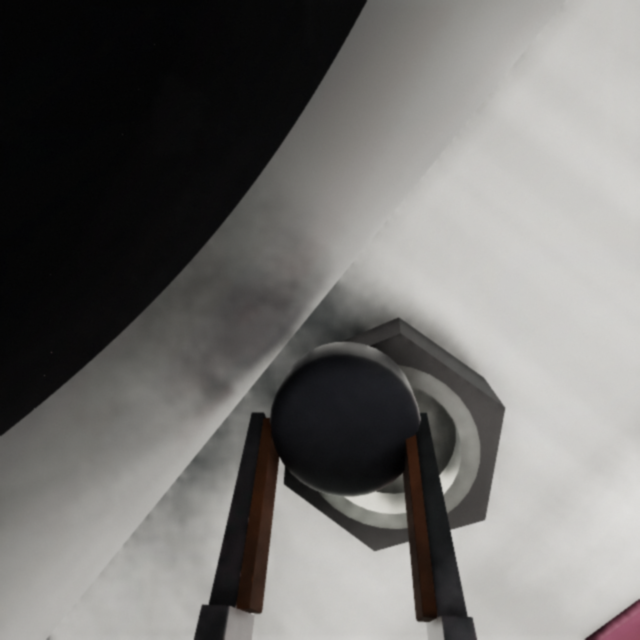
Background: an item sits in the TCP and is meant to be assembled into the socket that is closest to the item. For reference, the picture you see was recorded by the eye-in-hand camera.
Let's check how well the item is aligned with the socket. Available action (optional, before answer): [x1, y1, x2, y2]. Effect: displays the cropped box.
[130, 170, 500, 540]
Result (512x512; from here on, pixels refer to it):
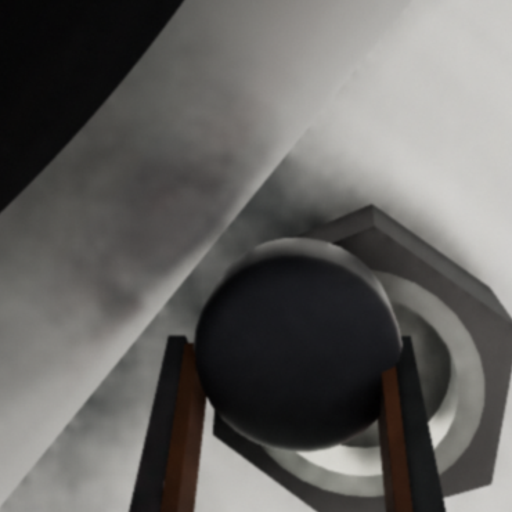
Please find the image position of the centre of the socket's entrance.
(355, 386)
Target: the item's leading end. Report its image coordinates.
(298, 325)
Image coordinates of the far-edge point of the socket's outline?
(342, 473)
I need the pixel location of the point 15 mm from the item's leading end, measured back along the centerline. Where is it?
(296, 354)
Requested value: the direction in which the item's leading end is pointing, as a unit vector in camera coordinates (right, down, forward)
[0.09, -0.19, 0.98]
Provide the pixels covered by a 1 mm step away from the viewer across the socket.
3.6
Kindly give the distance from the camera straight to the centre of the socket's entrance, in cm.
14.7 cm
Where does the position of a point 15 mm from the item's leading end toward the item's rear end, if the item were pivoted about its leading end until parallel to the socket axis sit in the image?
(290, 353)
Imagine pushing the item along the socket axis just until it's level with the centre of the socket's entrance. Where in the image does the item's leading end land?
(301, 314)
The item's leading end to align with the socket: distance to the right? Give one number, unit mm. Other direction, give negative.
15.6
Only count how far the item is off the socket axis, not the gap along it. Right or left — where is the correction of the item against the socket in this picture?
Right
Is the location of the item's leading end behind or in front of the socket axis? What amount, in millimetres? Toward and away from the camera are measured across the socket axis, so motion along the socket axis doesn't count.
16.8 mm in front
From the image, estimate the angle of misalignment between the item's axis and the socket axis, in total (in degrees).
5
